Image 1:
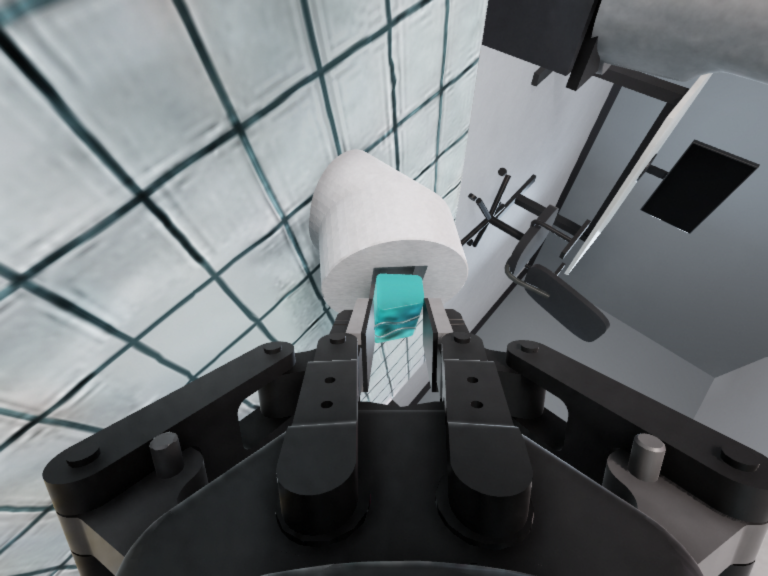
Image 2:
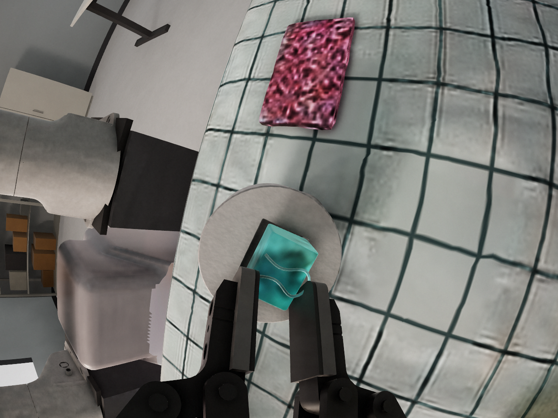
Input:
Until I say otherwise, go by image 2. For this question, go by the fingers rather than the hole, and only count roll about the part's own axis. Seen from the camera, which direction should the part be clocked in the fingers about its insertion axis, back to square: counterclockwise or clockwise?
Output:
counterclockwise

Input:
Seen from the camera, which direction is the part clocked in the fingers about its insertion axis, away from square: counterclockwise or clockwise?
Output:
clockwise

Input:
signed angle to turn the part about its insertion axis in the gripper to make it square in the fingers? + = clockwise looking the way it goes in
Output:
-8.1°

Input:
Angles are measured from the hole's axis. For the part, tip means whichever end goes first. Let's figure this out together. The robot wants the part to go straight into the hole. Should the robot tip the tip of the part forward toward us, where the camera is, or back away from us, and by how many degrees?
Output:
Back away from us, 6.1 degrees.

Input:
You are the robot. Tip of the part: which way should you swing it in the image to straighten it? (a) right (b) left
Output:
a

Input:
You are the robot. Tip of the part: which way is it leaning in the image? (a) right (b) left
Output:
b

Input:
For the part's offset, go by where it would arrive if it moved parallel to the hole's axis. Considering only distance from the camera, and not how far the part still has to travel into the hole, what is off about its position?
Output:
It is too close to the camera

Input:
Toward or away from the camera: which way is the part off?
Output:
Toward the camera

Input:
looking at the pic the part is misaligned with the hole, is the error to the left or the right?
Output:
to the right

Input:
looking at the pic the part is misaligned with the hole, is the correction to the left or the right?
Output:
to the left
